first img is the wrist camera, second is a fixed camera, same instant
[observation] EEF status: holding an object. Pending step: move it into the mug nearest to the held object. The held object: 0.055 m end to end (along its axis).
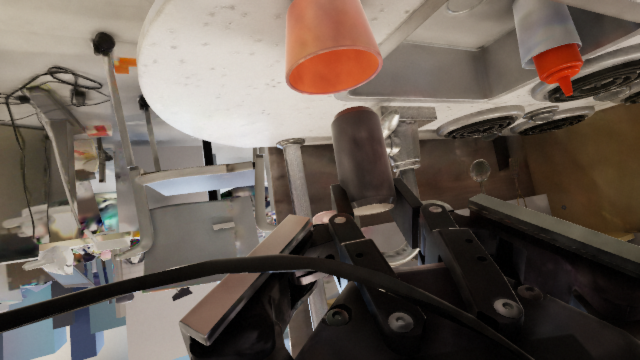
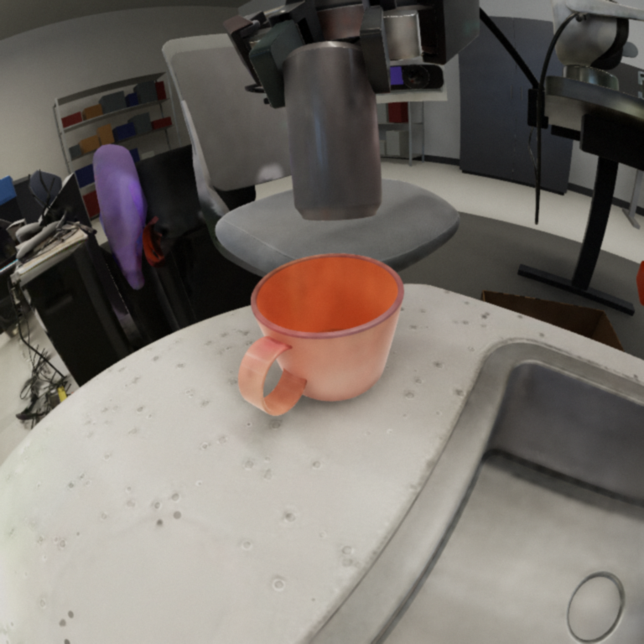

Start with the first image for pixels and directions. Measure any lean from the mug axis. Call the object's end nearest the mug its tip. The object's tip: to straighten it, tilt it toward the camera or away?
Toward, by 11°.

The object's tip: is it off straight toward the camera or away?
Away, by 11°.

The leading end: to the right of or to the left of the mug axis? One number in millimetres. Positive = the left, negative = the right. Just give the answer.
-6.8

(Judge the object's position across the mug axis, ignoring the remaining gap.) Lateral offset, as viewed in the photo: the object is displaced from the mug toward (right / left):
Right

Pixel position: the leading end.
(353, 117)

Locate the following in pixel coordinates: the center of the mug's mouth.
(334, 74)

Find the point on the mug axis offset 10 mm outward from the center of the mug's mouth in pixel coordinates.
(336, 91)

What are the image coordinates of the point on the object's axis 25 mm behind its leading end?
(361, 157)

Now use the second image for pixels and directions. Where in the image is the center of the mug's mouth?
(326, 286)

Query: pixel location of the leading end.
(339, 215)

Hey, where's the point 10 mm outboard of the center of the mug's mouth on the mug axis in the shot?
(323, 262)

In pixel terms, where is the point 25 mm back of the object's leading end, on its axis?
(333, 139)

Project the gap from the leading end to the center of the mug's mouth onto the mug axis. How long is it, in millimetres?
27.3 mm

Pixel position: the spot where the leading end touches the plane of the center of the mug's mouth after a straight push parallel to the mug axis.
(344, 286)

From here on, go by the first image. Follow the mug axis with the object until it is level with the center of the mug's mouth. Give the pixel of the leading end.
(345, 72)
